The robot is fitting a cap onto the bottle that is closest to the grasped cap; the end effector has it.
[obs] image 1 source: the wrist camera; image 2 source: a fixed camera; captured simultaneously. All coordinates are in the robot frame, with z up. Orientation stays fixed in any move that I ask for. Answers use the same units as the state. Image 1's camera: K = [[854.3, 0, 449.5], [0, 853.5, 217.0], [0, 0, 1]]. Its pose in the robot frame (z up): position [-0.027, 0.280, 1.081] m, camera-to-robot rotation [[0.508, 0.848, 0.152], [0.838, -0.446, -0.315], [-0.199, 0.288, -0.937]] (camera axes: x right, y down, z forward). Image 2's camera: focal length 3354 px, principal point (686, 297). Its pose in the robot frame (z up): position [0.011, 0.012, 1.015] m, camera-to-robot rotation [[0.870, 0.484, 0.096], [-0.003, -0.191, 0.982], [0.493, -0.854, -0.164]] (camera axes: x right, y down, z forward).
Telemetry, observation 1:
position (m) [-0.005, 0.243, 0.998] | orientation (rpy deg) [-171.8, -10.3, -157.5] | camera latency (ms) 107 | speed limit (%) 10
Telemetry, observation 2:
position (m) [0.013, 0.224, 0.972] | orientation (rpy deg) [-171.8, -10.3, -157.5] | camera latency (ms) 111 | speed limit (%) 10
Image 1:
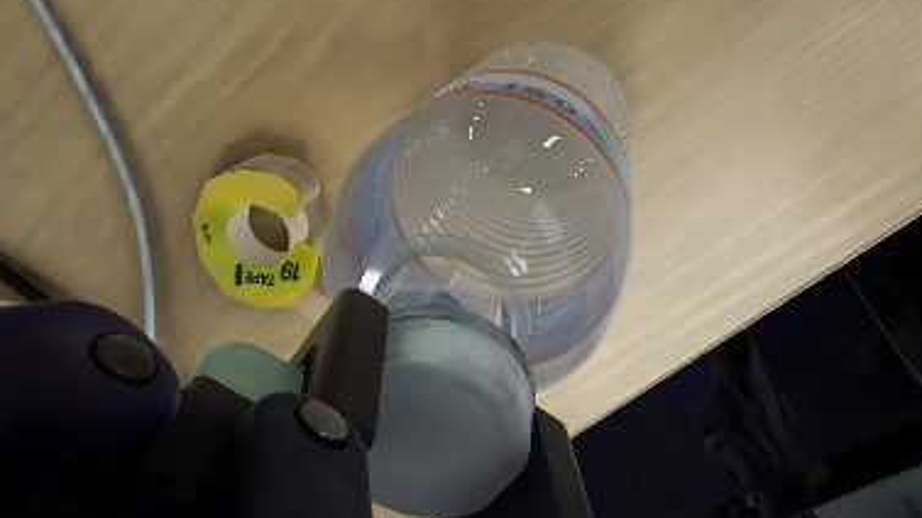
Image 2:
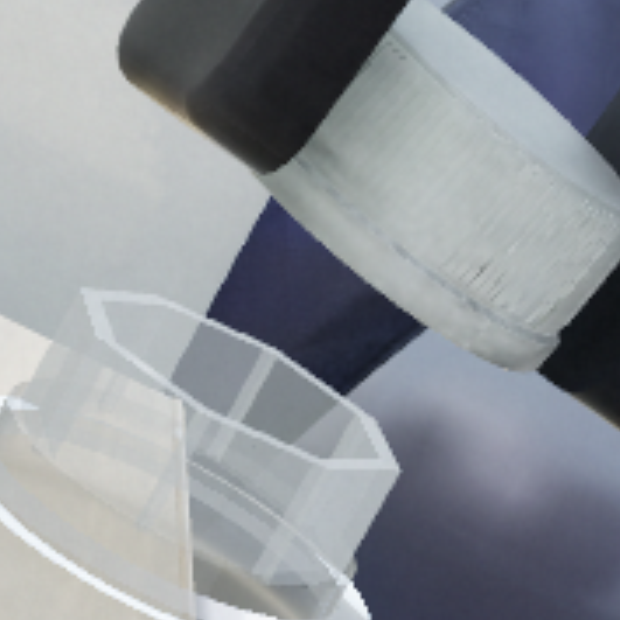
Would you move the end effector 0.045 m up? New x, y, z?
[0.013, 0.224, 1.017]

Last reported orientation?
[-171.8, -10.3, -157.5]

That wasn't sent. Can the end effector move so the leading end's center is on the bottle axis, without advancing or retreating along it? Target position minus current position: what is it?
[-0.002, -0.003, 0.000]
